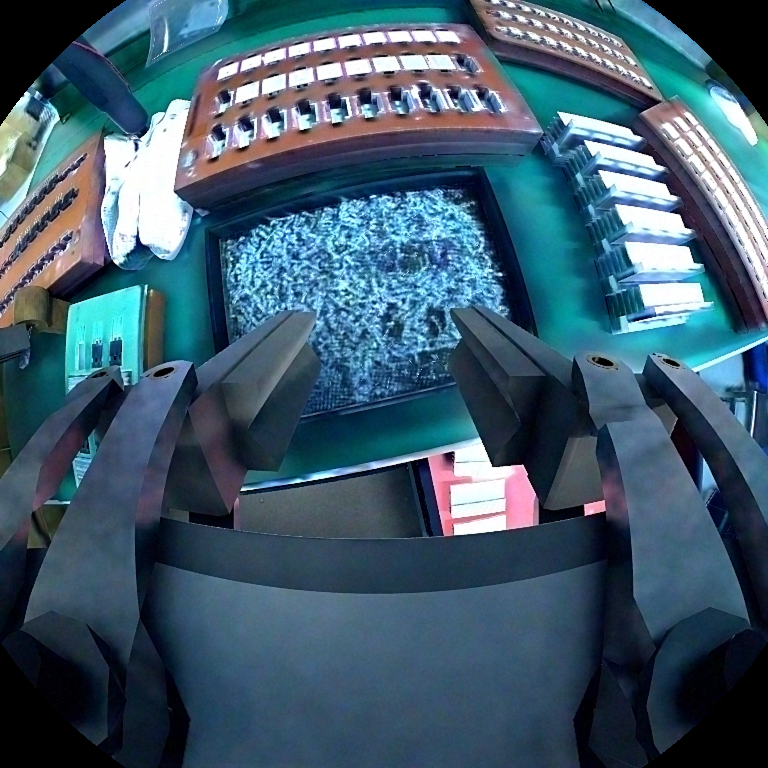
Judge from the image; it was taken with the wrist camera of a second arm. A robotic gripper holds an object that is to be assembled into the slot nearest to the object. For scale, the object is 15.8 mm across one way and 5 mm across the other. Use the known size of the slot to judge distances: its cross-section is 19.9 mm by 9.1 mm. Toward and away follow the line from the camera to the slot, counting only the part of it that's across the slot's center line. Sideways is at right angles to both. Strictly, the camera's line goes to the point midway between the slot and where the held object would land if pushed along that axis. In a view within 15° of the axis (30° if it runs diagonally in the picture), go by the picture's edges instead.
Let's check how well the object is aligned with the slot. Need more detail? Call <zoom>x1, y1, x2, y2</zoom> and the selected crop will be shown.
<zoom>0, 280, 100, 380</zoom>
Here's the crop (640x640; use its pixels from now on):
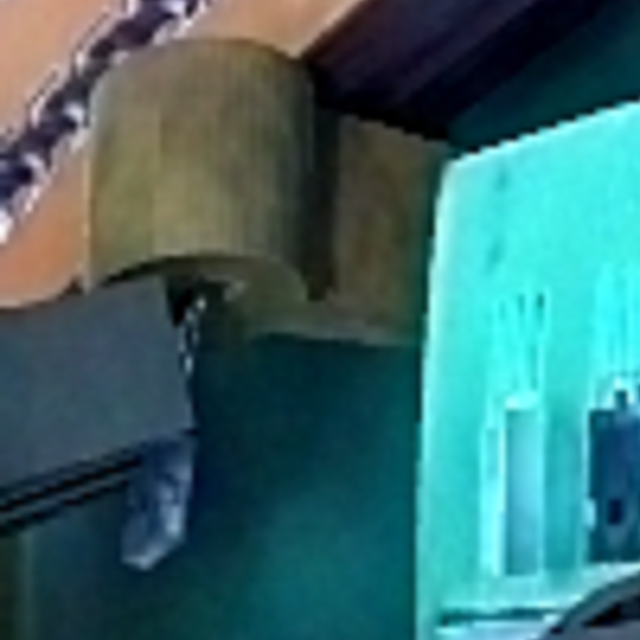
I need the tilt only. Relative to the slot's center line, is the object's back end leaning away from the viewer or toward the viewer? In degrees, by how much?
4° toward
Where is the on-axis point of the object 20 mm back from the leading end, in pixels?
(165, 440)
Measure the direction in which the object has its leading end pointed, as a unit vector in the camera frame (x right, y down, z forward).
[-0.21, -0.96, 0.20]
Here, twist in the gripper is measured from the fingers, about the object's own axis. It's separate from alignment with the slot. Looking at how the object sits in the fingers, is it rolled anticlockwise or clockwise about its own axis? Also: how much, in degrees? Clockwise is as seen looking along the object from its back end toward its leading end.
Unclear from this view: probably between 14° clockwise and 20° anticlockwise. I'd look again from closer, or from another side.
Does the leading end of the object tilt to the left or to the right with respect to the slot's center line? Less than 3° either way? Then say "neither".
Right
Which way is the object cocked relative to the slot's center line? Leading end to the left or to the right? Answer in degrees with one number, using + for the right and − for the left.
12
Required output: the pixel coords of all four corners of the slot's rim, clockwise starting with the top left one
(148, 324), (199, 277), (244, 284), (191, 330)
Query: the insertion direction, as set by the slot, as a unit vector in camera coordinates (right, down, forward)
[-0.25, -0.97, -0.01]
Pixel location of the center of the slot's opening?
(195, 304)
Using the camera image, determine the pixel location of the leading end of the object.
(187, 312)
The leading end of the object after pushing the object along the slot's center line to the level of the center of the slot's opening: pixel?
(187, 295)
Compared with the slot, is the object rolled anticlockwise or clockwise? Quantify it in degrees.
Can't tell exactly from this view: somewhere between 13° clockwise and 21° anticlockwise. I'd look again from closer, or from another side.
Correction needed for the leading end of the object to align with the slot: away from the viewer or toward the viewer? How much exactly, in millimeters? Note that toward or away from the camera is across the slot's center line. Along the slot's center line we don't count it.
Hard to tell from this view: probably between 0.0 mm and 11.0 mm away. A closer look or another angle would help.
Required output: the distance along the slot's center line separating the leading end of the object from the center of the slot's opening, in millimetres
2.7
